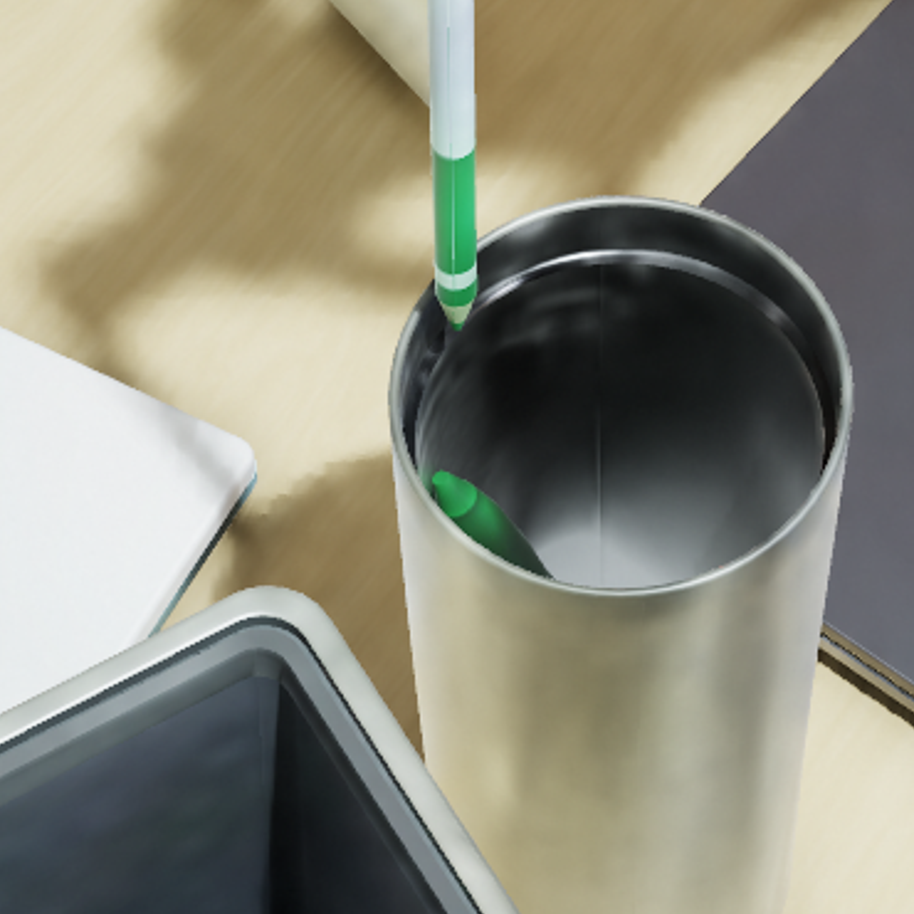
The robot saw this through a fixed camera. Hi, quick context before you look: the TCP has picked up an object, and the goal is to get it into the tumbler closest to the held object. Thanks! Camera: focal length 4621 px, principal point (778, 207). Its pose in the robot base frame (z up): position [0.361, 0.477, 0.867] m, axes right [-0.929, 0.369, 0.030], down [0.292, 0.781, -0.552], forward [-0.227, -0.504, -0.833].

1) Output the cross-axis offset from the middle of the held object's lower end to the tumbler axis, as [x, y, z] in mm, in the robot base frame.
[-21.9, 21.8, 0.0]
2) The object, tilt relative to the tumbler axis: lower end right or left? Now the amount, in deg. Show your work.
Lower end at (456, 326)
50 mm back along its center line: (453, 163)
If it were straight, that would be at (448, 164)
The difference has a component of 5.3 px right
At about 6.14 px/mm, that's 5.3 / 6.14 = 0.9 mm
Its back end leans asin(0.9 / 50) = 1° that way, so its lower end points left
Final answer: Left, 1 degree
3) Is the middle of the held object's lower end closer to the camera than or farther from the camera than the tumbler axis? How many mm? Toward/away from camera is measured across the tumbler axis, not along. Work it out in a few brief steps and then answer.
Lower end at (456, 326), tumbler at (620, 390)
Gap along the axis ≈ 0.2 mm
Pushed straight in, it lands at (456, 327)
Its miss has a component of 67.3 px farther from the camera
Scale that way ≈ 4.96 px/mm
Offset = 67.3 / 4.96 = 13.6 mm
Final answer: Farther, 13.6 mm
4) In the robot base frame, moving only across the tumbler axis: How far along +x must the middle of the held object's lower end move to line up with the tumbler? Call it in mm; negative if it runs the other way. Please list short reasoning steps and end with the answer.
Move right ≈ 27.7 mm, along [-0.95, 0.32, 0.00]
Move farther from the camera ≈ -13.6 mm, along [-0.32, -0.95, 0.00]
x: 27.7 × -0.95 + -13.6 × -0.32 = -22.0 mm
Final answer: -22.0
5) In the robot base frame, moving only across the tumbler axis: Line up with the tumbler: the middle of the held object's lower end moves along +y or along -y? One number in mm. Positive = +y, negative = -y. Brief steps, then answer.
Move right ≈ 27.7 mm, along [-0.95, 0.32, 0.00]
Move farther from the camera ≈ -13.6 mm, along [-0.32, -0.95, 0.00]
y: 27.7 × 0.32 + -13.6 × -0.95 = 21.8 mm
Final answer: 21.8
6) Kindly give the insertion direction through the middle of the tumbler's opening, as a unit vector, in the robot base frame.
[0.00, 0.00, -1.00]
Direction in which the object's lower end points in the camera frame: [-0.05, 0.56, 0.83]
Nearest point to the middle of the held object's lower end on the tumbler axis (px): (620, 389)
